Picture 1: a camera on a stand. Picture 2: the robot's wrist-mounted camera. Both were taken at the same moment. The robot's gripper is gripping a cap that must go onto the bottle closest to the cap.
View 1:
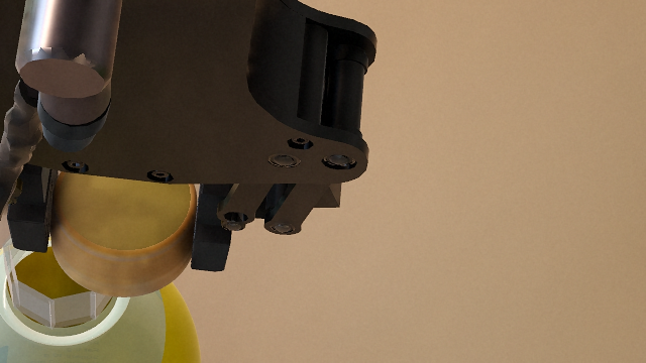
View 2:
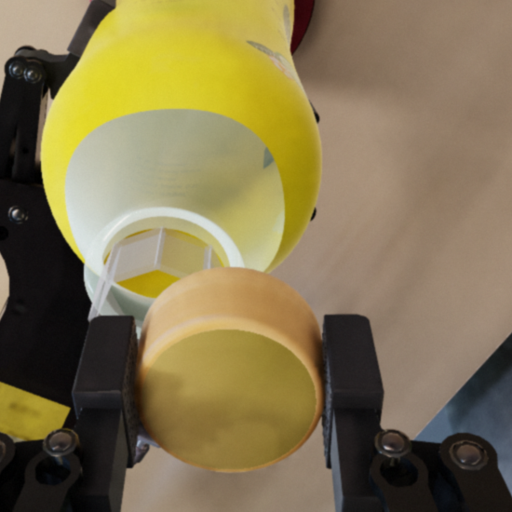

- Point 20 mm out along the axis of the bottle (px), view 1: (60, 209)
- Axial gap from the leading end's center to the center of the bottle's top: 8.3 mm
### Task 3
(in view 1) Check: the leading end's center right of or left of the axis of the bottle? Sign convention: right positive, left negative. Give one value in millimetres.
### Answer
13.5
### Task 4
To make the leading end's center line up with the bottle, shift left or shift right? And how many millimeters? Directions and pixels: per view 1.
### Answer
Left, 13.5 mm
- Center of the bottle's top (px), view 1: (61, 252)
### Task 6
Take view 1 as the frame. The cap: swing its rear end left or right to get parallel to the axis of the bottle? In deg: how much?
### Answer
Left, 1°
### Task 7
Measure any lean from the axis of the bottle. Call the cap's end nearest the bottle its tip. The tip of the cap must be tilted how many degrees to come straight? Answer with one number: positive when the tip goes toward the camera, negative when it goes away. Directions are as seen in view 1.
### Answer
-5°
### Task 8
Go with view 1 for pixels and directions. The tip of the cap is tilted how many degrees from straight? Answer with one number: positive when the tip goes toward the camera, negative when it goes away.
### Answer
+5°
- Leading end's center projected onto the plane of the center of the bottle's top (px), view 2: (231, 315)
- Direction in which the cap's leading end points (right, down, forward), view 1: [-0.12, 0.56, 0.82]
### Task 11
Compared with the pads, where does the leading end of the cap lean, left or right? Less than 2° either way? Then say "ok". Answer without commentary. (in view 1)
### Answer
ok
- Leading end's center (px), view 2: (230, 344)
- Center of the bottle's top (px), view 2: (158, 321)
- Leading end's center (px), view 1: (123, 236)
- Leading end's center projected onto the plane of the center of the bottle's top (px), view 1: (122, 253)
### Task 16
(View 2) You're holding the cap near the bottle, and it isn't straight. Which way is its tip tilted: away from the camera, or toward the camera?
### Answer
away
